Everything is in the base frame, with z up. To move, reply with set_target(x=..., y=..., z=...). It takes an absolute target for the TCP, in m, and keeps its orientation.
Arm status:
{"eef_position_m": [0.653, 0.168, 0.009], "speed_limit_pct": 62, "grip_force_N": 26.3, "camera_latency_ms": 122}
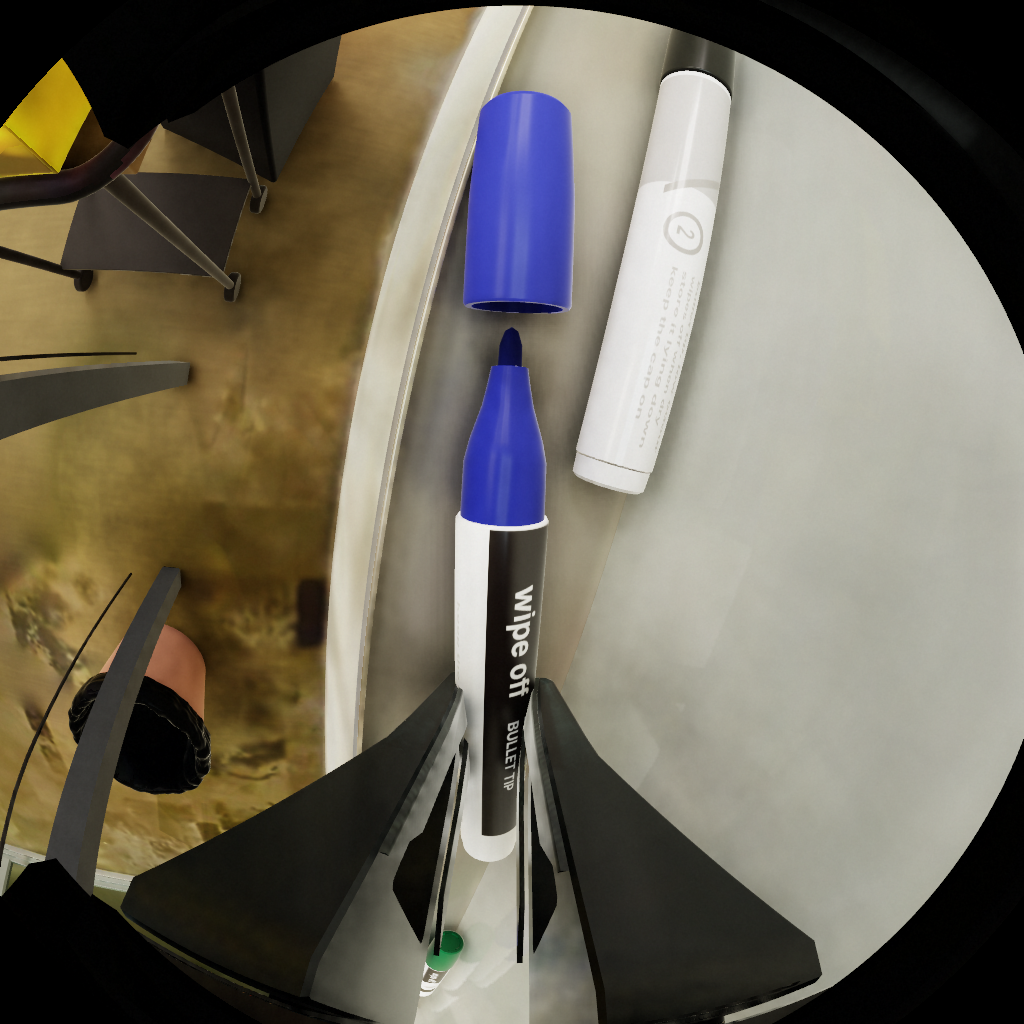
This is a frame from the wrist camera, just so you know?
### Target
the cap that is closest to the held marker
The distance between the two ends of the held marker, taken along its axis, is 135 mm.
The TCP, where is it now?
[0.653, 0.168, 0.009]
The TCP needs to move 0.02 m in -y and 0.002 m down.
set_target(x=0.653, y=0.148, z=0.007)
